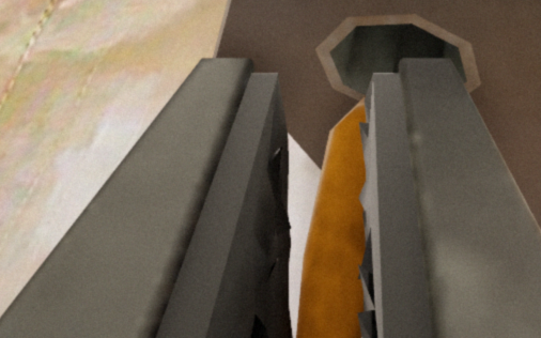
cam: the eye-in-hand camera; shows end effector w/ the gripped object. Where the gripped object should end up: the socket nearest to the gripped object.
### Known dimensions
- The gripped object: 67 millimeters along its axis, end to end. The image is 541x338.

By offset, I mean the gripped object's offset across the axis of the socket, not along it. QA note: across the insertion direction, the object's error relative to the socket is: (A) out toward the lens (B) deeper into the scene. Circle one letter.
B
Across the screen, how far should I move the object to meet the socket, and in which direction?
2.1 mm to the right
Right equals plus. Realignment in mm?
2.1 mm
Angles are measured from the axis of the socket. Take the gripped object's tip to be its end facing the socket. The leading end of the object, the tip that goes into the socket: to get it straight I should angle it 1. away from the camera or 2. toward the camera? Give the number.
1
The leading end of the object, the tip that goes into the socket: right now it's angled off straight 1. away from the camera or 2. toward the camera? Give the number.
2
